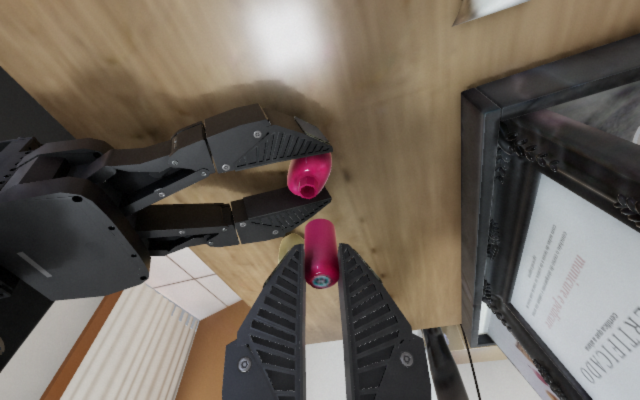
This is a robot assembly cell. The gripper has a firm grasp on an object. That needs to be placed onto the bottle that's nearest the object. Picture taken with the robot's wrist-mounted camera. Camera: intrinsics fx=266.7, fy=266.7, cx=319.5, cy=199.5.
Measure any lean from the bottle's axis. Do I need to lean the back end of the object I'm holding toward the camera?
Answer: No.

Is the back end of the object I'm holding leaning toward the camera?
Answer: Yes.

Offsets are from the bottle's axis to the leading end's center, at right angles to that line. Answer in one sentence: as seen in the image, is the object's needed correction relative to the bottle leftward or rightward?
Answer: Its needed correction is leftward.

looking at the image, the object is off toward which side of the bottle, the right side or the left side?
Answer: the right side

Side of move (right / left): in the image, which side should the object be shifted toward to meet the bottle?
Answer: Left
